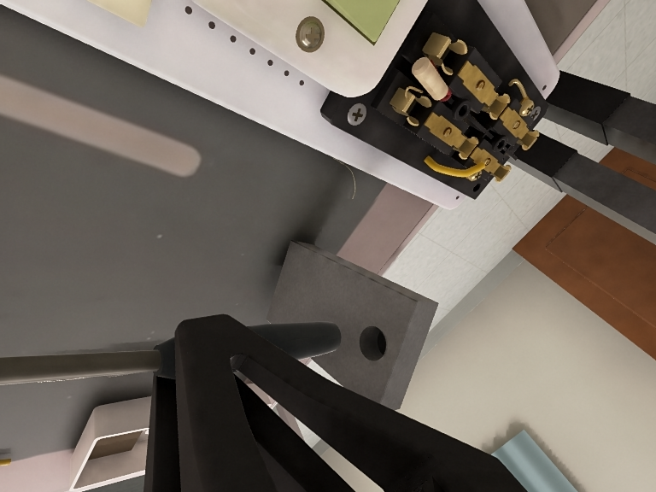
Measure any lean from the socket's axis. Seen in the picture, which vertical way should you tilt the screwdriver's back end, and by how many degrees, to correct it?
Up, 3°
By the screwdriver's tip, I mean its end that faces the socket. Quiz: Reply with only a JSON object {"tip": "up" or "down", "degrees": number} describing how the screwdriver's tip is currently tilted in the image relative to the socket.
{"tip": "up", "degrees": 3}
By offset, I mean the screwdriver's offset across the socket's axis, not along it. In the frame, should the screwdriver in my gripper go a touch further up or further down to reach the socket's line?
down
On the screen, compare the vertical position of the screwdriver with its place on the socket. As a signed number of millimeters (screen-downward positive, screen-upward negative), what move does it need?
+3.3 mm
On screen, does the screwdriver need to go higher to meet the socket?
No
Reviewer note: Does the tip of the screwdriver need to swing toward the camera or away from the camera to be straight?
The tip needs to swing 3° toward the camera.
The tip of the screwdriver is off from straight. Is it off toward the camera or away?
away
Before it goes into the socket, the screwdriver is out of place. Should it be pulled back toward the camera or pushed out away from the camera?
Pulled back
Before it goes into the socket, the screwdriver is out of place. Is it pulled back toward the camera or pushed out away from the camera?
Pushed out
